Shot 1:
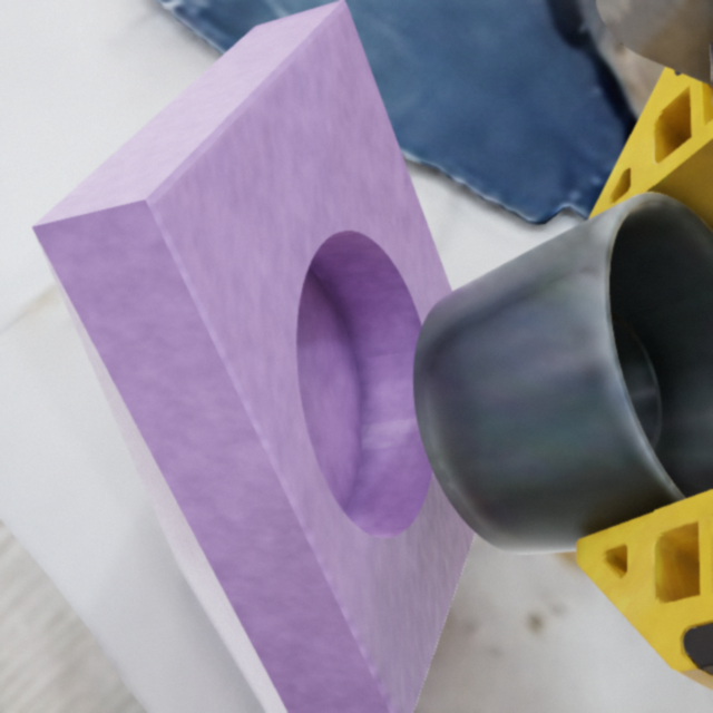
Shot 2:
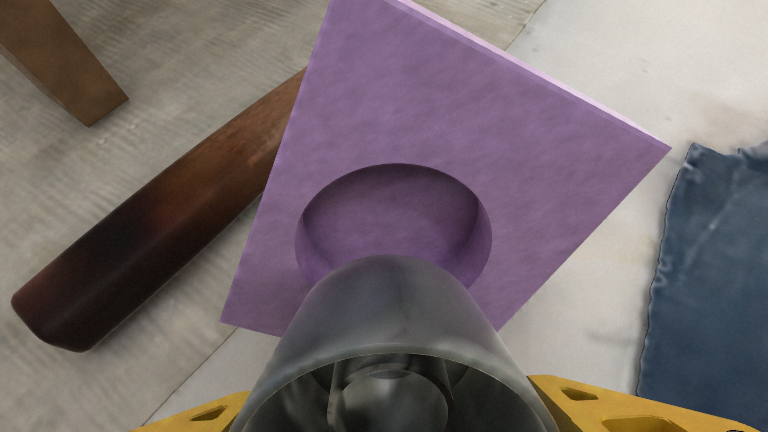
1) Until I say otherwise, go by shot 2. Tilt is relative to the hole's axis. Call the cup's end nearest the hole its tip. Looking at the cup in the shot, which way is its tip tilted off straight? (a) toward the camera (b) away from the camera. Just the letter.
b

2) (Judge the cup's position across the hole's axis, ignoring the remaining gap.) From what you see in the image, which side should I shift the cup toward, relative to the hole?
The right

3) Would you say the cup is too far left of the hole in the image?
Yes

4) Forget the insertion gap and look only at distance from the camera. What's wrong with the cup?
Too far from the camera.
